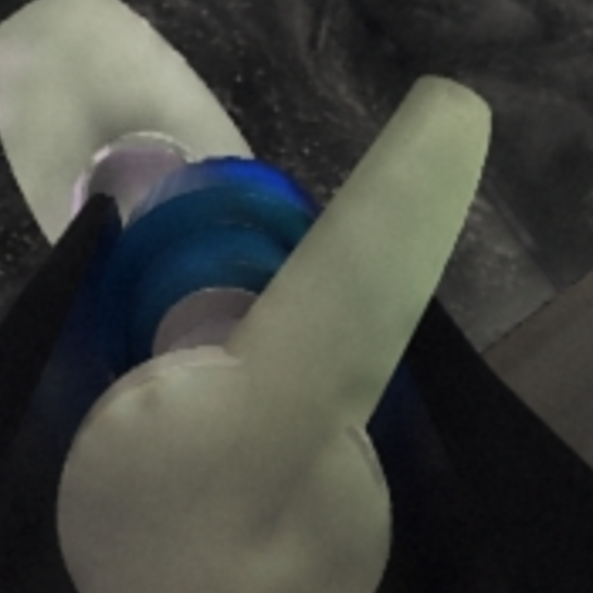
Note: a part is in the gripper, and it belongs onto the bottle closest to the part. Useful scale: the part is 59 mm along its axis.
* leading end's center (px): (226, 259)
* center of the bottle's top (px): (142, 207)
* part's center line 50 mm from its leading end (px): (225, 450)
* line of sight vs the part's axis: 17 degrees
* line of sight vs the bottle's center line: 10 degrees
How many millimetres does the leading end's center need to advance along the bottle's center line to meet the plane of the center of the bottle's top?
Unclear from nearly end-on: probably 29 to 45 mm. A look from the side would settle it.
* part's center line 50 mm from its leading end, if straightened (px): (268, 416)
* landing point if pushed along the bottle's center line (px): (215, 216)
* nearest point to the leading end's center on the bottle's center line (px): (131, 248)
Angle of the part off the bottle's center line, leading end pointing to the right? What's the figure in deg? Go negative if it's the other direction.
4
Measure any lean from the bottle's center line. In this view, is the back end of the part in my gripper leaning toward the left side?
Yes
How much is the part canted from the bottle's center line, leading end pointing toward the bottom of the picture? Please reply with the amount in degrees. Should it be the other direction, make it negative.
-3
